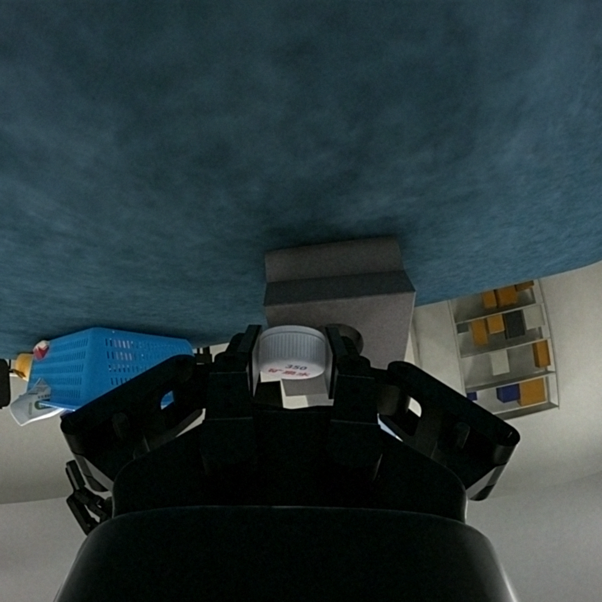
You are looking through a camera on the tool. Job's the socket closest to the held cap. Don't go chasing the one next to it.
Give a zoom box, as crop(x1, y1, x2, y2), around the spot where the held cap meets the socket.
crop(140, 160, 420, 440)
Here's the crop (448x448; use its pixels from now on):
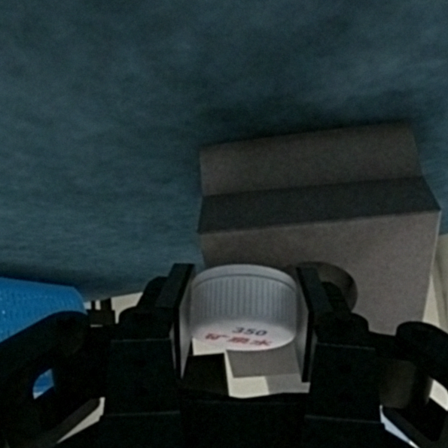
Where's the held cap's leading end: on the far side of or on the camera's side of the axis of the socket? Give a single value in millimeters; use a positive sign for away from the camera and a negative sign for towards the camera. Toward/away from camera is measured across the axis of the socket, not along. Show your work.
Leading end at (244, 286), socket at (307, 299)
Gap along the axis ≈ 15.8 mm
Pushed straight in, it lands at (244, 254)
Its miss has a component of 48.8 px towards the camera
Scale that way ≈ 2.03 px/mm
Offset = 48.8 / 2.03 = 24.0 mm
So: -24.0
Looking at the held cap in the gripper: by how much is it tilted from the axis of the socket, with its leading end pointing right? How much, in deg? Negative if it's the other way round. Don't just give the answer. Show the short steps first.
Leading end at (244, 286)
10 mm back along its center line: (243, 316)
If it were straight, that would be at (243, 309)
The difference has a component of 1.4 px left
At about 3.26 px/mm, that's 1.4 / 3.26 = 0.4 mm
Its back end leans asin(0.4 / 10) = 2° that way, so its leading end points right
So: 2
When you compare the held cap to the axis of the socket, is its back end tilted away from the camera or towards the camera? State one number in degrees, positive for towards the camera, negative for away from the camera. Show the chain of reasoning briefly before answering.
If it were straight, the held cap would be seen about 44° from end-on
It's seen about 67° from end-on
Its back end leans 67 - 44 = 23° away from the camera, so its leading end points towards the camera
So: -23
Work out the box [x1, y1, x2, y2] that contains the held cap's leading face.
[192, 264, 295, 305]
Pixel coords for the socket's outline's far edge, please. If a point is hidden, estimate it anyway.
(307, 332)
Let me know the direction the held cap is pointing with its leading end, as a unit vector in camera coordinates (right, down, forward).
[0.01, -0.86, 0.51]
